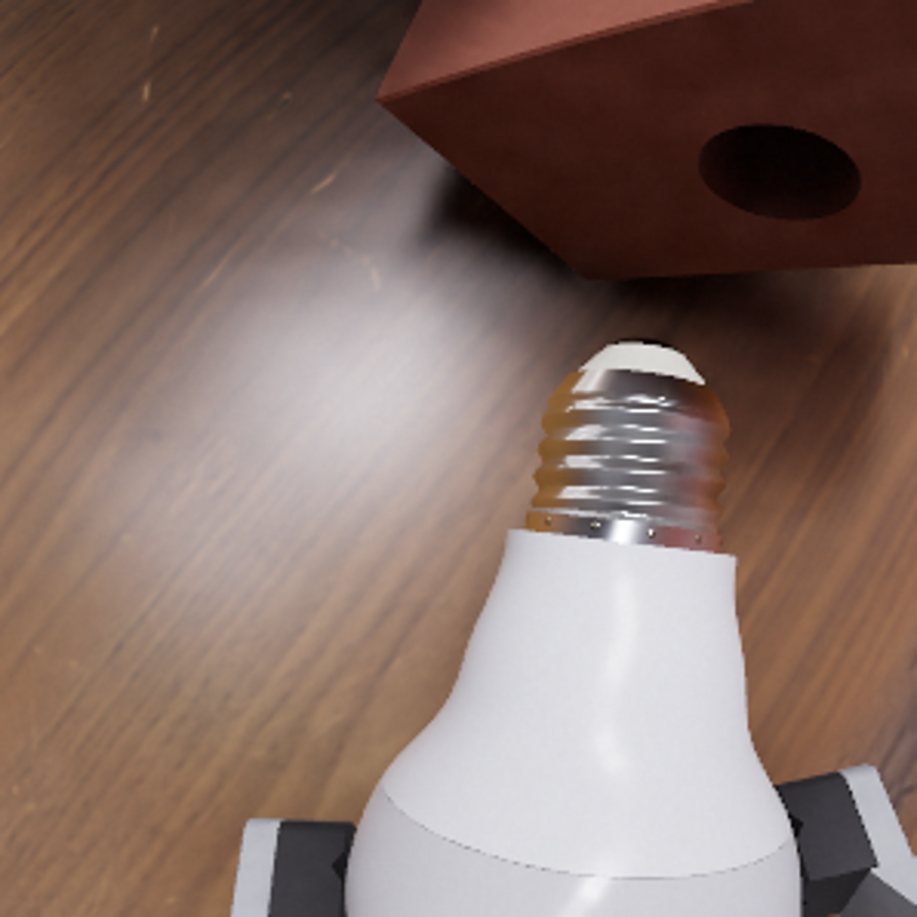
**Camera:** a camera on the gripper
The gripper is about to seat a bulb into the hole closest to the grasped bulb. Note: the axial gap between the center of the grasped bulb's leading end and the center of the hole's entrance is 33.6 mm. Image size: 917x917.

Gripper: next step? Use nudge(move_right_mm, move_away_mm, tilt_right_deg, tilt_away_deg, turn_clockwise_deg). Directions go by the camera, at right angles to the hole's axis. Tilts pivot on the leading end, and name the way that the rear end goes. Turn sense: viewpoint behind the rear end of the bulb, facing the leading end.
nudge(14.4, 4.3, -6, -5, 0)

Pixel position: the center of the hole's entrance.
(778, 176)

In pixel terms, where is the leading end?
(646, 341)

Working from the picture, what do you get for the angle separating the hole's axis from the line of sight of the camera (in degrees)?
56°

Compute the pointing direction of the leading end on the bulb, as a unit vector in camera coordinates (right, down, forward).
[0.13, -0.95, 0.28]

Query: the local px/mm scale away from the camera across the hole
3.5

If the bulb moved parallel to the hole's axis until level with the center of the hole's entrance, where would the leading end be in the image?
(691, 143)

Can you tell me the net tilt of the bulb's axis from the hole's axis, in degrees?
8°
